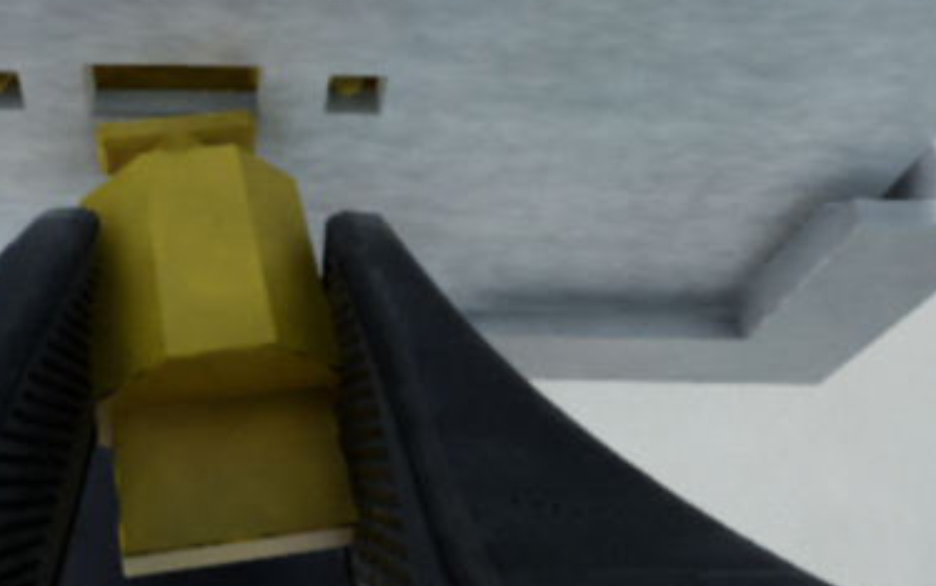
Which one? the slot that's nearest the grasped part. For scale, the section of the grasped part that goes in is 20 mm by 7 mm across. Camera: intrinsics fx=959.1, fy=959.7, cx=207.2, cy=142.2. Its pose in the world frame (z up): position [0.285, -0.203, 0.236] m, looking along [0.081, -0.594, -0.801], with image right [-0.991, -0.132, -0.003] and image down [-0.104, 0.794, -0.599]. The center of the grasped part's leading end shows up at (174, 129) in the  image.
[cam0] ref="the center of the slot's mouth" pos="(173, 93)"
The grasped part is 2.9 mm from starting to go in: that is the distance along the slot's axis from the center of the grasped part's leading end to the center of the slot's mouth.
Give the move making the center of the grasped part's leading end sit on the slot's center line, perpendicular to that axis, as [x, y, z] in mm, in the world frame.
[0.1, -0.1, 3.8]

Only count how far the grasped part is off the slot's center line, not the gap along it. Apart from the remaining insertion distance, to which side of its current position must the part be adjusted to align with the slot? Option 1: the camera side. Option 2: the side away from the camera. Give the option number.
1

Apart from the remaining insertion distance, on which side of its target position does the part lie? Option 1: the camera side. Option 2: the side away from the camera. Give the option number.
2

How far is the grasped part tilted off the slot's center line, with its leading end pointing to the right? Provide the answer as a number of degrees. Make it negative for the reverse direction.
-9

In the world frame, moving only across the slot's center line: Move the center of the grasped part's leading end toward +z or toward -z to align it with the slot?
+z

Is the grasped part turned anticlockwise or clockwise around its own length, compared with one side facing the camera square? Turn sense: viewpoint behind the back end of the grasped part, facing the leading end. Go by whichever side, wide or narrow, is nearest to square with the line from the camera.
Clockwise

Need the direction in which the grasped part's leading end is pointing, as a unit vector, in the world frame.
[0.27, -0.96, -0.06]

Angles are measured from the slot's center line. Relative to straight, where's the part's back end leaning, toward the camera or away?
It's leaning toward the camera.

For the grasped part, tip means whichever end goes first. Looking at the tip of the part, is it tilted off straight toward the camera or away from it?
Away

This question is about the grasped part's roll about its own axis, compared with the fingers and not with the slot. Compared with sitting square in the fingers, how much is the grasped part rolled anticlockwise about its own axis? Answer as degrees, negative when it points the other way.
-1

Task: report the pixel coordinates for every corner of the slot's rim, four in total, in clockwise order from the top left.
(85, 67), (260, 70), (257, 116), (92, 114)

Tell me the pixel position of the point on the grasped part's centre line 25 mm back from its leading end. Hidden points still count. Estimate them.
(201, 297)

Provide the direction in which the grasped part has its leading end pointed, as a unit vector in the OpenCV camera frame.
[-0.14, -0.75, 0.64]

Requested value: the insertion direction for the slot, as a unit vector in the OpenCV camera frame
[0.02, -0.78, 0.63]

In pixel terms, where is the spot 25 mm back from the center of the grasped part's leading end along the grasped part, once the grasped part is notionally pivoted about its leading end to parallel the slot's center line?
(165, 301)

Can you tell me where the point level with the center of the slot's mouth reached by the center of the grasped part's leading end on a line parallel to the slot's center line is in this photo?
(175, 112)
